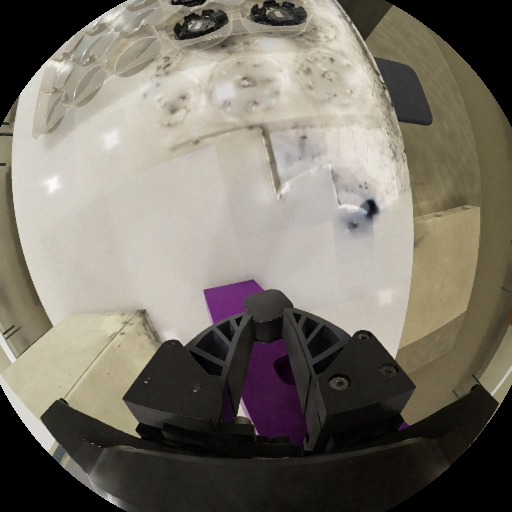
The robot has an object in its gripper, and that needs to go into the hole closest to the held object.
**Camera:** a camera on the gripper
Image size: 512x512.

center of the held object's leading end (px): (268, 327)
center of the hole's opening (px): (295, 367)
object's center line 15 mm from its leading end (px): (268, 311)
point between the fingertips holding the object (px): (268, 314)
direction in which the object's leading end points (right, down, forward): [0.07, 0.90, 0.44]
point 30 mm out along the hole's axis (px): (298, 335)
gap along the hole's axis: 26.5 mm
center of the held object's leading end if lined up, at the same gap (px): (297, 339)
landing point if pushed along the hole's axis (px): (270, 354)
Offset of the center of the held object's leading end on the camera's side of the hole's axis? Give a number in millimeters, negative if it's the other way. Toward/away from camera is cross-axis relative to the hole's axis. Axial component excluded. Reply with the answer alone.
-12.5
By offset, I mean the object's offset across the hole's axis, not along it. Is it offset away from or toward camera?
Away
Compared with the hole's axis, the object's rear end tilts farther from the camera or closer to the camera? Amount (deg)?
9° closer
